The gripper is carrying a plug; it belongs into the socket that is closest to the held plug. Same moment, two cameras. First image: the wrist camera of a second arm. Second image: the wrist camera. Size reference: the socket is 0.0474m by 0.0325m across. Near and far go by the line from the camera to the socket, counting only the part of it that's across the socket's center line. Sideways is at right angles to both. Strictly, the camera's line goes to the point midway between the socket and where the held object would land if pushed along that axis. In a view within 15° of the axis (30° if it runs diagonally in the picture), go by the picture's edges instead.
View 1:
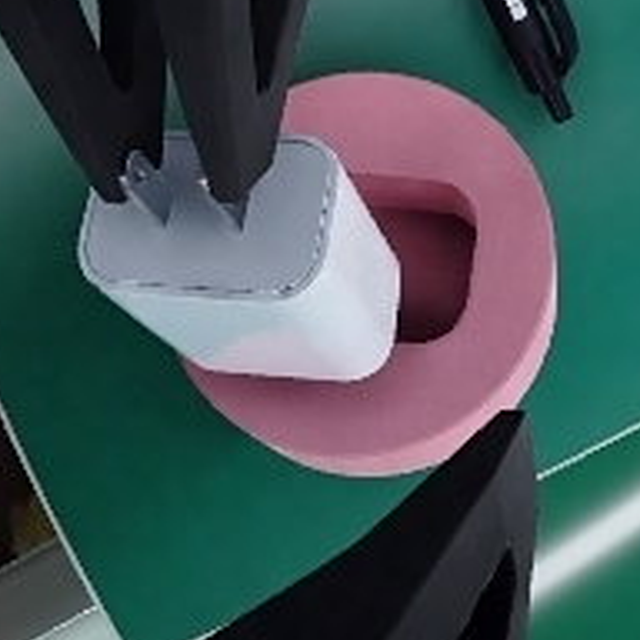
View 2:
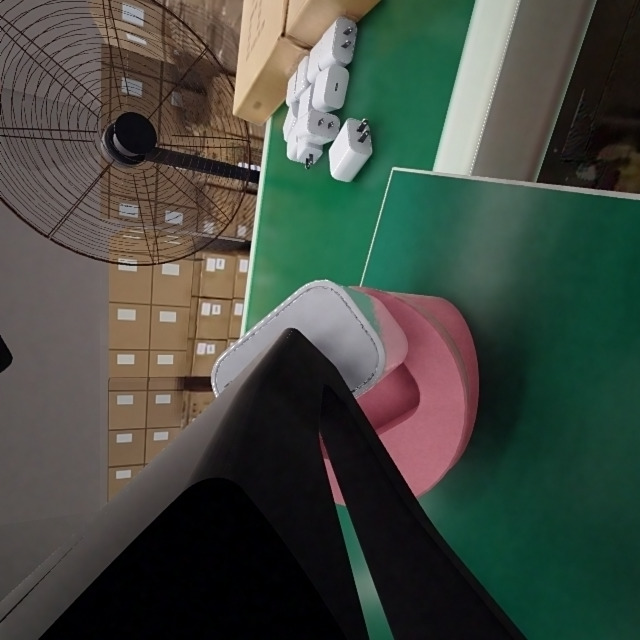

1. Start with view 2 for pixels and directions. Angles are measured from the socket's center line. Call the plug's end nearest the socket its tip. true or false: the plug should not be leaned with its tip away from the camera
true
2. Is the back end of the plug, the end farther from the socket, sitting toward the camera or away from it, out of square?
Toward the camera
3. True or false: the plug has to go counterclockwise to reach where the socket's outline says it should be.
False.
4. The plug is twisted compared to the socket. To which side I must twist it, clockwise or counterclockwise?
Clockwise
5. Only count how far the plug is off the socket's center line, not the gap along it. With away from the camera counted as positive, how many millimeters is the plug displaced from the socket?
-7.0 mm
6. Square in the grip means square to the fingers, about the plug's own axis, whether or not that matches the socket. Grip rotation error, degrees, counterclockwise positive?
+3°
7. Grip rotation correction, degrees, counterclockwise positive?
-3°
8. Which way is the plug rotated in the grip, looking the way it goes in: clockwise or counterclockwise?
counterclockwise
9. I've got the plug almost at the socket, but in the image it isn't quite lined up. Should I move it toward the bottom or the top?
bottom
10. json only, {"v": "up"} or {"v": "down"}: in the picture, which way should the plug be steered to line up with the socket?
{"v": "down"}
